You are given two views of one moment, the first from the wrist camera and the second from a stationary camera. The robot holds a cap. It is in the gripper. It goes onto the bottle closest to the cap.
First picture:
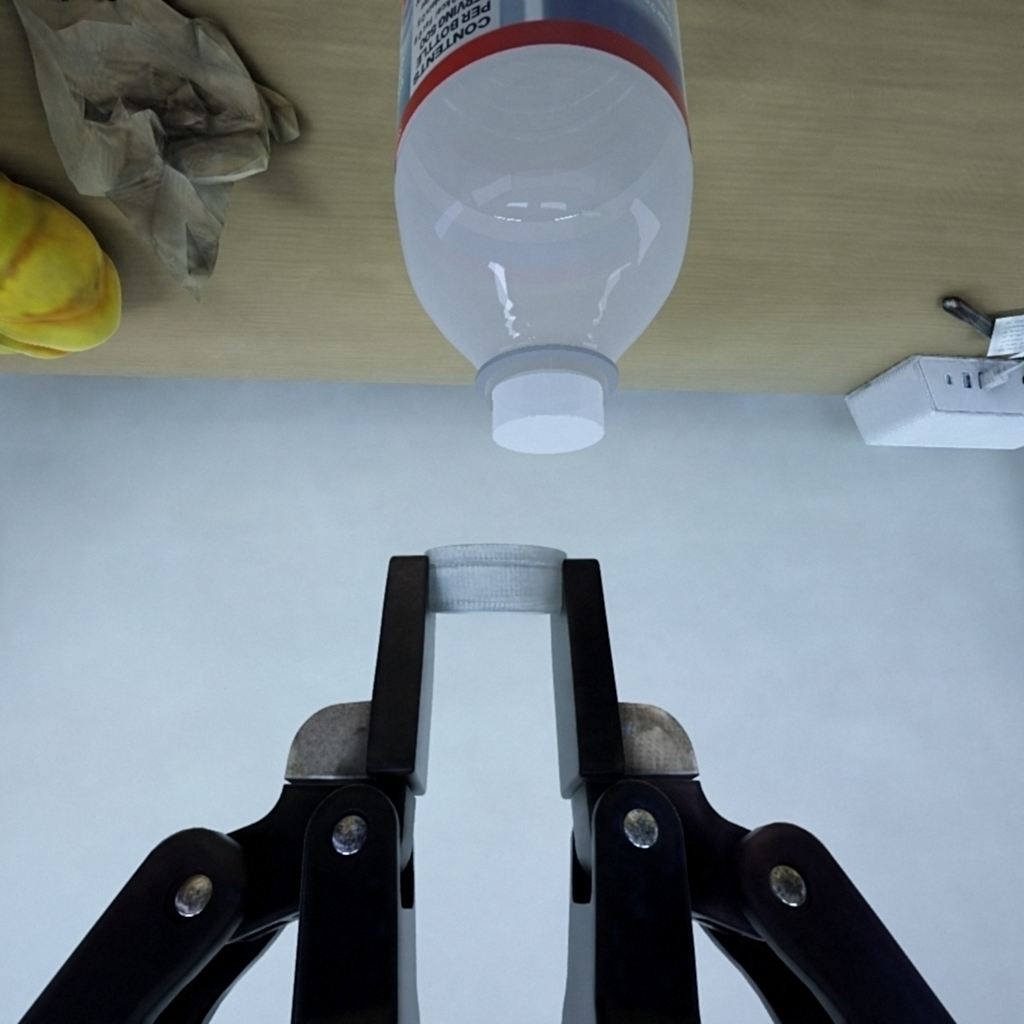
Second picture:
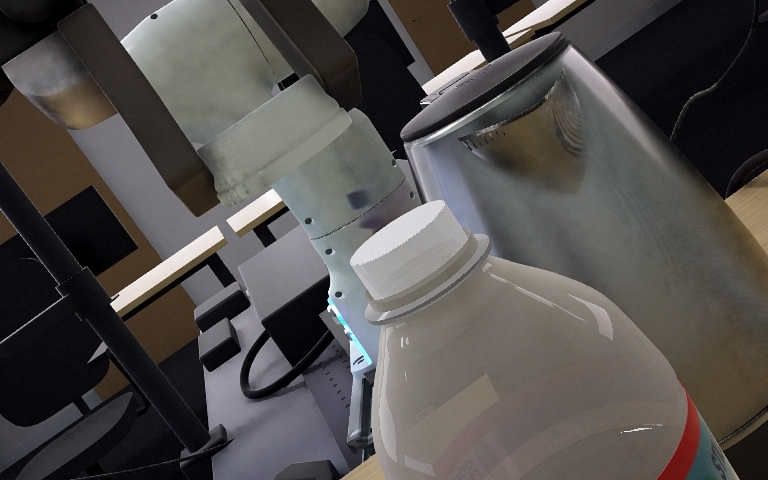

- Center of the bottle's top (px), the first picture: (547, 436)
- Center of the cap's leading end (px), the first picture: (495, 554)
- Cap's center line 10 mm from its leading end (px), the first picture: (495, 605)
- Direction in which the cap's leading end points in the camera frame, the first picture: [0.00, -0.98, 0.21]
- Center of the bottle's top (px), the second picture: (396, 231)
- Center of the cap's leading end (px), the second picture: (289, 164)
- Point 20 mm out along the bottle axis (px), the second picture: (340, 146)
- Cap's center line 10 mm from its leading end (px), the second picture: (257, 119)
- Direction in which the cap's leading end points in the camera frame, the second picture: [0.55, 0.80, 0.22]
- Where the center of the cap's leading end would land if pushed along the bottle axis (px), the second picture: (357, 265)
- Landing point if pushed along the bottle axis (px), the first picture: (495, 444)

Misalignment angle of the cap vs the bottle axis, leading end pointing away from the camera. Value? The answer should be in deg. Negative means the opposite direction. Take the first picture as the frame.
-1

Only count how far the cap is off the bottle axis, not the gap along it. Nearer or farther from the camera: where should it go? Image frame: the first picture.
nearer

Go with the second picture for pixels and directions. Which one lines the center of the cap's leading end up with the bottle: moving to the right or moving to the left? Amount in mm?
Right, 9.8 mm
